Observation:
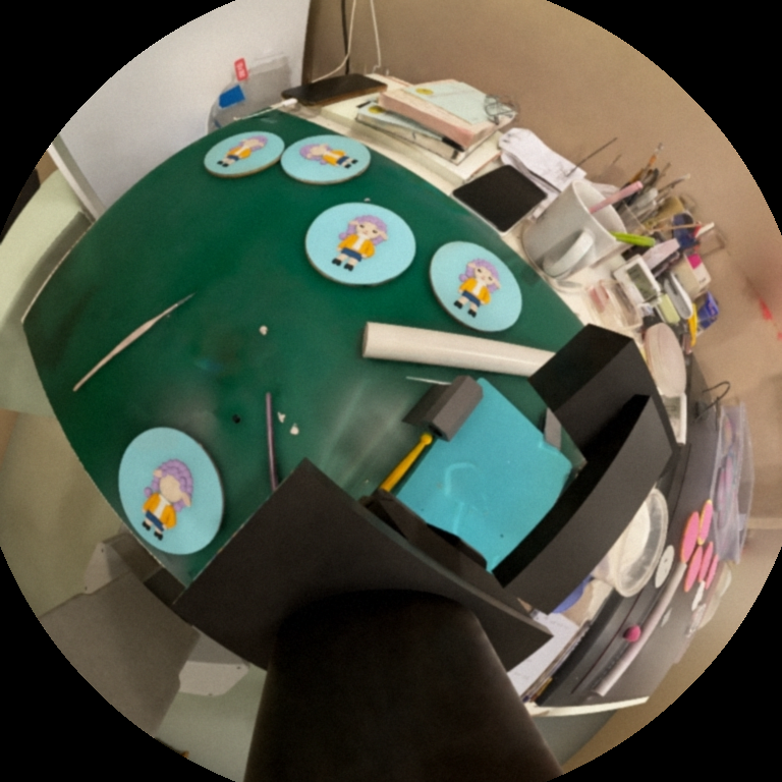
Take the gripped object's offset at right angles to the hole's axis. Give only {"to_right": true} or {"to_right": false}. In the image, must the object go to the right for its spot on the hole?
{"to_right": true}
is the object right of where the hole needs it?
no
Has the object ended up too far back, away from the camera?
No
